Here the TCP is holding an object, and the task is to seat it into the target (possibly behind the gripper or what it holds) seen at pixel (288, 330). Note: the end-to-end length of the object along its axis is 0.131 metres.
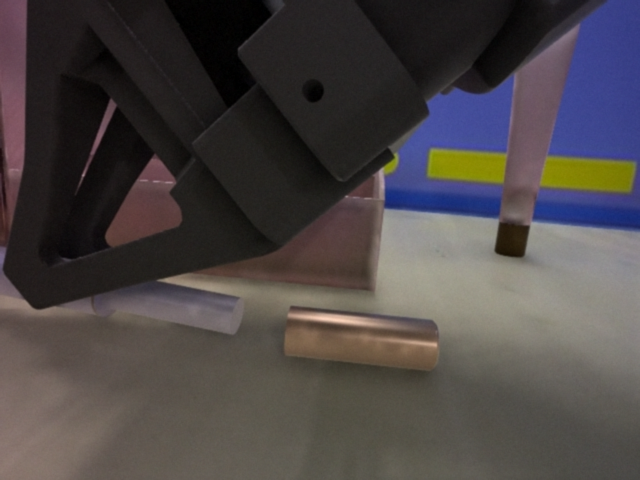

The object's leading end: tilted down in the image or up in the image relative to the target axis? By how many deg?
down, 5 deg

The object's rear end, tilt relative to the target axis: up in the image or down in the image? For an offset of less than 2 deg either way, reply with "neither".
up

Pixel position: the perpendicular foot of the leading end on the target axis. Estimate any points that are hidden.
(238, 324)

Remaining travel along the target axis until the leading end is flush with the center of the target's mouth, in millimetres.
13.8 mm

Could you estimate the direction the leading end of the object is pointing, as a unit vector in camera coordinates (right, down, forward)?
[0.98, 0.17, -0.12]

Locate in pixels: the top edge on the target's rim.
(291, 308)

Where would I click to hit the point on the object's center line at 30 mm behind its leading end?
(134, 295)

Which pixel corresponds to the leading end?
(237, 315)

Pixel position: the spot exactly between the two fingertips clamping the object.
(46, 281)

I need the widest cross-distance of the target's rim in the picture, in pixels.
43 px

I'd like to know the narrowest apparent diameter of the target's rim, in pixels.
5 px

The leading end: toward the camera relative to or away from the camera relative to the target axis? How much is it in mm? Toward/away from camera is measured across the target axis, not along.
Can't tell exactly from this view: probably between 7.0 mm toward and 3.0 mm away. I'd look again from closer, or from another side.

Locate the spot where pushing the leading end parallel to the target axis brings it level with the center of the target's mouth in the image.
(288, 321)
